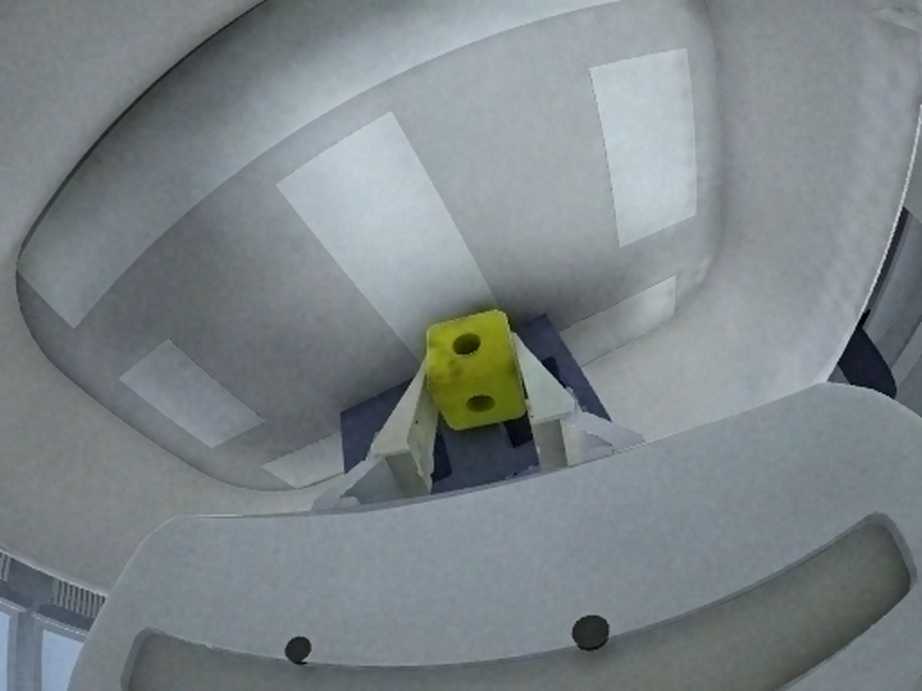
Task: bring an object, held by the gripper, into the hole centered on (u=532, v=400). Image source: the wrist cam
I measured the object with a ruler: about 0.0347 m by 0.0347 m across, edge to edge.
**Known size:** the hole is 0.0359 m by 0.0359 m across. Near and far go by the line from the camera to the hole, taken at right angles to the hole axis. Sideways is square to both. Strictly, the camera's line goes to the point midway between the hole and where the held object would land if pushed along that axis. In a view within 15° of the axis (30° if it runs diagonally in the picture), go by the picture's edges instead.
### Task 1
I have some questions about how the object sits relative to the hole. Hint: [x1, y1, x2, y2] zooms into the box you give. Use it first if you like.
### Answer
[320, 240, 620, 540]
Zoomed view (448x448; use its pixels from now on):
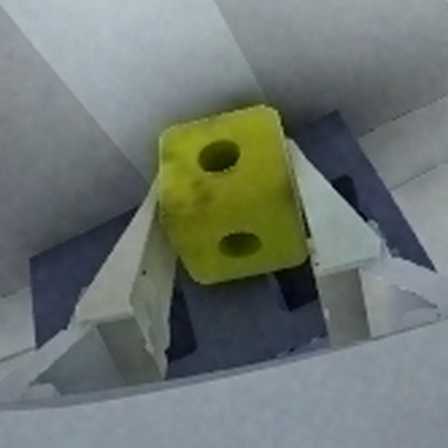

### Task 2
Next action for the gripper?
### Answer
Tilt the object's tail end 7° left, pivoting on its leading end. Turn it 11° counterclockwise, as seen from its tail end. Shift the object 17.2 mm right and 13.6 mm to the near side. Then slide it straight in.

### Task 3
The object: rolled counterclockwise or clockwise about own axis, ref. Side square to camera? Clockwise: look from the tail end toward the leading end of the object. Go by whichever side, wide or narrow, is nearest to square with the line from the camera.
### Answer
Clockwise

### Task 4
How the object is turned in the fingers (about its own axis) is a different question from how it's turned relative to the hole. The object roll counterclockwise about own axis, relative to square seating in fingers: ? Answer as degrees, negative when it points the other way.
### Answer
-2

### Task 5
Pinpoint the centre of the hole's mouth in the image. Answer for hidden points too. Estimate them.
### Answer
[318, 239]

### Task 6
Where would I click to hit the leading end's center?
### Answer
[247, 231]

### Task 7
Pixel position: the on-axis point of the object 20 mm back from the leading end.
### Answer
[232, 190]

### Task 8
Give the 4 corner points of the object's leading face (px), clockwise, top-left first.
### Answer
[191, 200], [293, 177], [311, 265], [196, 288]

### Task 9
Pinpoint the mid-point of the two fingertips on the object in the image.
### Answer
[232, 180]

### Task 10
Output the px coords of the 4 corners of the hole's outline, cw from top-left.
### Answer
[245, 221], [348, 172], [399, 259], [282, 315]

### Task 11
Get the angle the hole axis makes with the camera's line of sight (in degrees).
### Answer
33°

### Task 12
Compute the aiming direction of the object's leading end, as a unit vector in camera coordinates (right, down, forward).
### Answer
[0.26, 0.66, 0.70]

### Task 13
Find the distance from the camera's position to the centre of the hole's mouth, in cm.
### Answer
17.6 cm

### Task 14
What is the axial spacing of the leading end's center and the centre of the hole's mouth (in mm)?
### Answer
2.7 mm

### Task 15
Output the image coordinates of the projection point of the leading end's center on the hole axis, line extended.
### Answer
[316, 235]

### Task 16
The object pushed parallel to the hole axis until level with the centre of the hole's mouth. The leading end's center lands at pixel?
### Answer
[250, 235]

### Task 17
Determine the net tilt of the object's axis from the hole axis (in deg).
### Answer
7°
